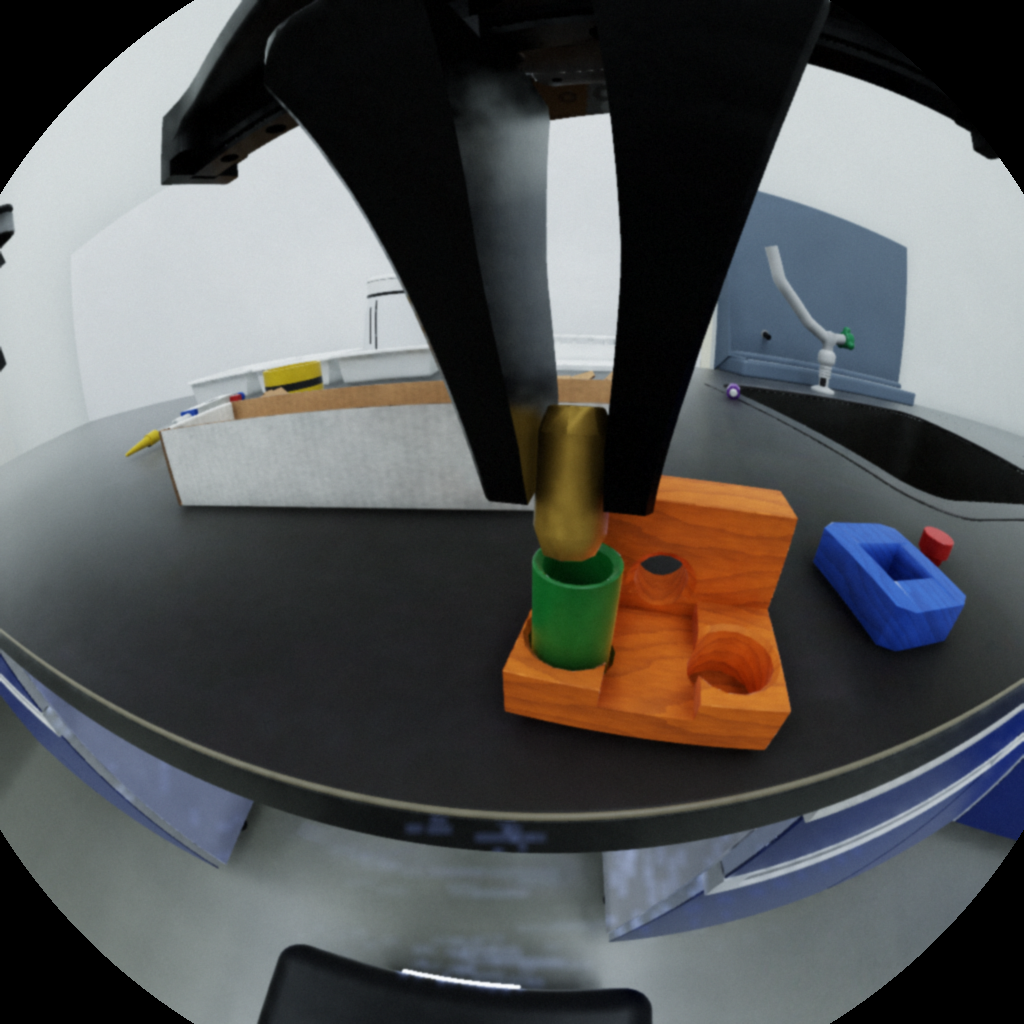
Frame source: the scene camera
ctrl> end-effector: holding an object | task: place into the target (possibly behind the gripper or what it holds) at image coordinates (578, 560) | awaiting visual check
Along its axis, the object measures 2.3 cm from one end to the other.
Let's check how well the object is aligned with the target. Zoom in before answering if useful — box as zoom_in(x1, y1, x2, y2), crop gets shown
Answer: zoom_in(360, 350, 750, 740)
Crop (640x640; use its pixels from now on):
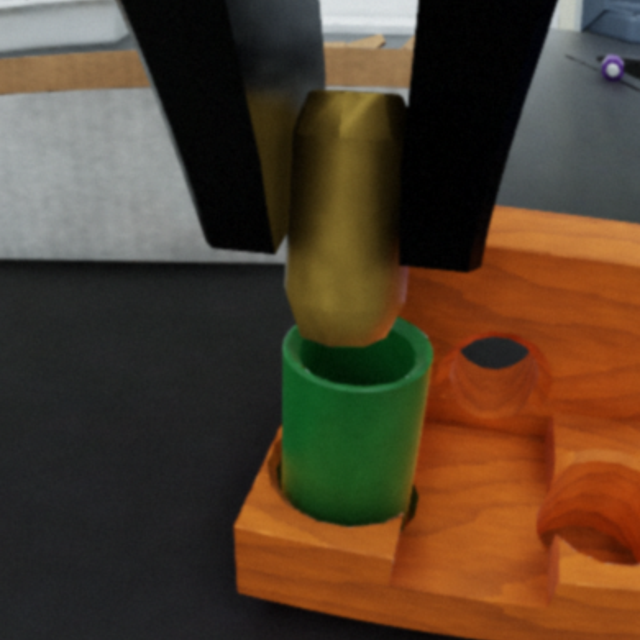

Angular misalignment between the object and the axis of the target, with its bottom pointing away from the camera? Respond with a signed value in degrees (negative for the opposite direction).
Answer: -13

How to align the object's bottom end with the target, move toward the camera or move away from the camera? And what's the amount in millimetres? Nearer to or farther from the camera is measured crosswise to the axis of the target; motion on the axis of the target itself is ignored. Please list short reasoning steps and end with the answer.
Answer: Bottom at (340, 333), target at (358, 344)
Gap along the axis ≈ 9.0 mm
Pushed straight in, it lands at (336, 406)
Its miss has a component of 63.0 px toward the camera
Scale that way ≈ 5.17 px/mm
Offset = 63.0 / 5.17 = 12.2 mm
Answer: 12.2 mm away

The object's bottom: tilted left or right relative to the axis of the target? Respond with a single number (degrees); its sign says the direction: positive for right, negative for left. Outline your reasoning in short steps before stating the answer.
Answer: Bottom at (340, 333)
20 mm back along its center line: (353, 124)
If it were straight, that would be at (349, 131)
The difference has a component of 4.0 px right
At about 11.36 px/mm, that's 4.0 / 11.36 = 0.4 mm
Its tail end leans asin(0.4 / 20) = 1° that way, so its bottom points left
Answer: -1

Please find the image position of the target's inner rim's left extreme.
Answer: (294, 340)

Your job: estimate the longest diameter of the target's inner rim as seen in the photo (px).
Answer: 128

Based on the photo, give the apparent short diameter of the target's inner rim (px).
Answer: 69

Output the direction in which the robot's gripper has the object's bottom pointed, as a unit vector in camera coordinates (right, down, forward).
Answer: [-0.03, 0.97, 0.24]

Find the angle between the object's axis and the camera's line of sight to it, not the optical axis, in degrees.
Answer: 71

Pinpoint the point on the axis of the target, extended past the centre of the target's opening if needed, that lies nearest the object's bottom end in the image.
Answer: (363, 277)

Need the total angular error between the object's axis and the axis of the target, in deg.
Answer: 13
